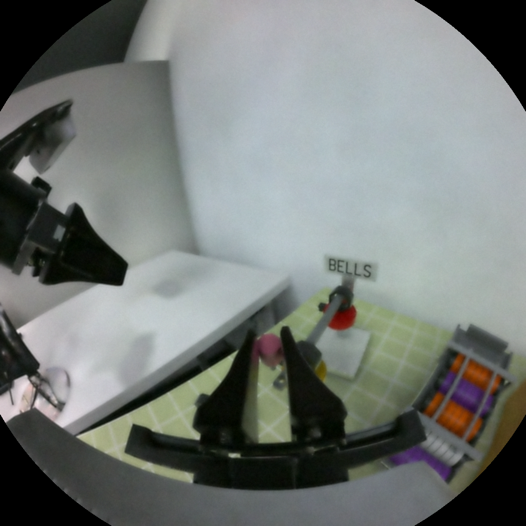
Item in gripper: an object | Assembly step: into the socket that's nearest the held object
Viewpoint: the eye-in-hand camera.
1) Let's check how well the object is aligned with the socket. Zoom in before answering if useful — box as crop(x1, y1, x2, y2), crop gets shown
crop(220, 300, 320, 400)
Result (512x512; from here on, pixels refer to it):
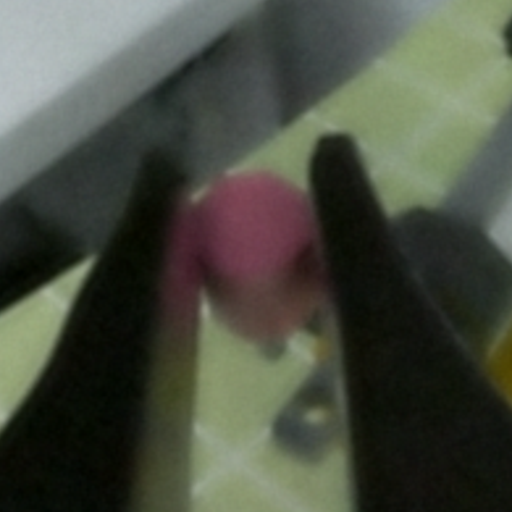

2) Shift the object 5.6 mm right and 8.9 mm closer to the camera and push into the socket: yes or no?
No. Swing the object's top 15 degrees farther from the camera, pivoting on its leading end. Then make that move, and push it straight in.
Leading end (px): (274, 356)
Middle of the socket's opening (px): (316, 404)
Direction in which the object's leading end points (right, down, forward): [0.10, 0.77, 0.63]
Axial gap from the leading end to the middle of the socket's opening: 2.7 mm
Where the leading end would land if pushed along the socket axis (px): (275, 366)
